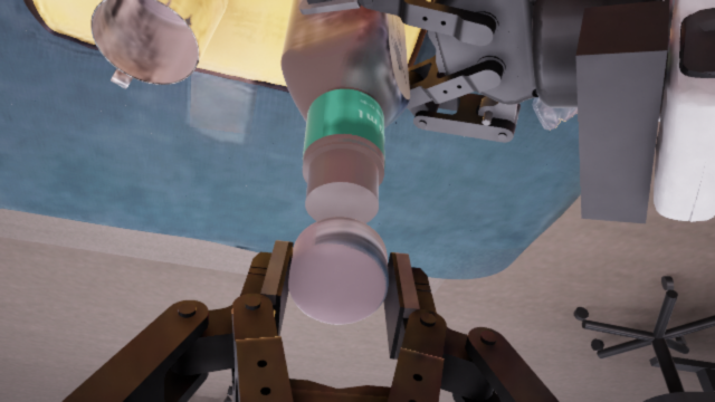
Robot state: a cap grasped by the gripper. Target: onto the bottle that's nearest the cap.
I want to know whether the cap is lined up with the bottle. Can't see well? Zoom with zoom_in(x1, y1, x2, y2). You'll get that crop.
zoom_in(210, 150, 430, 370)
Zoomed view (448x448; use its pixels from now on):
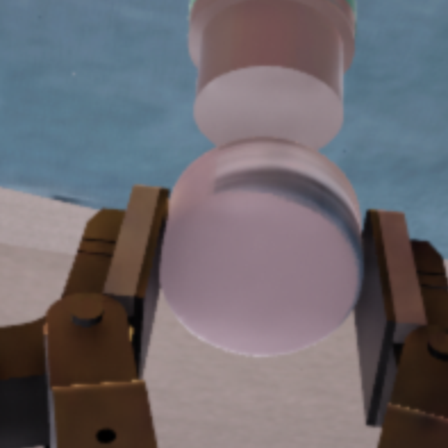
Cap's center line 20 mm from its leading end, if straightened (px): (259, 308)
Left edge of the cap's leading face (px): (167, 215)
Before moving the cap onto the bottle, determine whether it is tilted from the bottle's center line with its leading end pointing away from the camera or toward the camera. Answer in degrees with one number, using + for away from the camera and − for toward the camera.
+24
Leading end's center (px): (264, 220)
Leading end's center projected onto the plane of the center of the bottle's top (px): (268, 139)
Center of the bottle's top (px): (268, 116)
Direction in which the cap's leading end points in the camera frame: [0.00, -0.45, 0.89]
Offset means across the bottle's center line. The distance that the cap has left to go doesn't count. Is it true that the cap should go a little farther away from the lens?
No
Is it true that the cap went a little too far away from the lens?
Yes
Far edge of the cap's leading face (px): (259, 297)
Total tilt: 24°
